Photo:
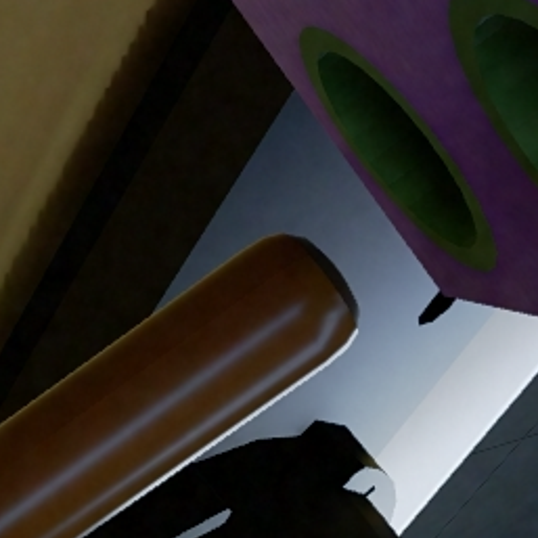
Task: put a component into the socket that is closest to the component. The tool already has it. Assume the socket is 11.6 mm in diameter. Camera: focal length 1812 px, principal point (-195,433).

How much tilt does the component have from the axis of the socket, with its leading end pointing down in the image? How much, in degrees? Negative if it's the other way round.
1
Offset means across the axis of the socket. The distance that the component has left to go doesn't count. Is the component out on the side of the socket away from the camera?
Yes
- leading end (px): (335,271)
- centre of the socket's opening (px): (395,150)
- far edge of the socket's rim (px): (373,168)
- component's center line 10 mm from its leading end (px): (172,387)
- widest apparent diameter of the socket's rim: 246 px
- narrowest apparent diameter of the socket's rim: 61 px
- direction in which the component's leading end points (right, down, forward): [0.80, -0.59, -0.11]
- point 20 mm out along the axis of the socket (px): (55,402)
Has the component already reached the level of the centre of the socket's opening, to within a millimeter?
no
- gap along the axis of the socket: 5 mm
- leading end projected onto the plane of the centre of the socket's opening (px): (410,215)
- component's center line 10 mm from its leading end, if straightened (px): (174,389)
